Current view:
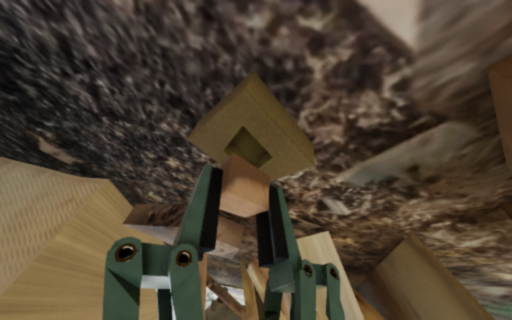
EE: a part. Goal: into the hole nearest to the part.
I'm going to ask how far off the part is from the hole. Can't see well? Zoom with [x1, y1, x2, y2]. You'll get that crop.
[150, 90, 310, 250]
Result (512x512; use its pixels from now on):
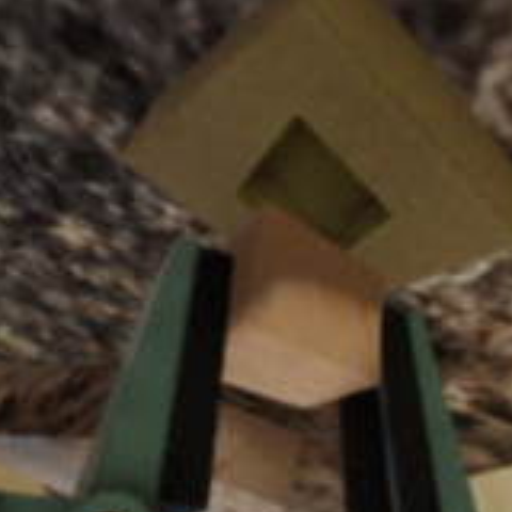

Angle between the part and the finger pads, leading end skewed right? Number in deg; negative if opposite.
0

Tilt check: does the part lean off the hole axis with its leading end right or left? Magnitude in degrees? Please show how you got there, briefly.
Leading end at [295, 268]
20 mm back along its center line: [284, 348]
If it were straight, that would be at [274, 340]
The difference has a component of 11.0 px right
At about 4.54 px/mm, that's 11.0 / 4.54 = 2.4 mm
Its tail end leans asin(2.4 / 20) = 7° that way, so its leading end points left
So: left, 7°

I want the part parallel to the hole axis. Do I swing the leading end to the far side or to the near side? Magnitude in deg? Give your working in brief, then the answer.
If it were straight, the part would be seen about 55° from end-on
It's seen about 63° from end-on
Its tail end leans 63 - 55 = 8° to the far side, so its leading end points to the near side
So: far side, 8°

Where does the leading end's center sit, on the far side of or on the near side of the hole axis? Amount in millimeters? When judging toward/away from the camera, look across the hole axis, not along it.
near side, 7.2 mm

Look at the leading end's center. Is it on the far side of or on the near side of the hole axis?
near side

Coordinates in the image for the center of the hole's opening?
[313, 201]

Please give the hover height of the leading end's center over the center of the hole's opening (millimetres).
29.2 mm

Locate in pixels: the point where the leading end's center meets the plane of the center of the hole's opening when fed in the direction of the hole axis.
[319, 185]

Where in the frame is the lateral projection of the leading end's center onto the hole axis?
[289, 284]
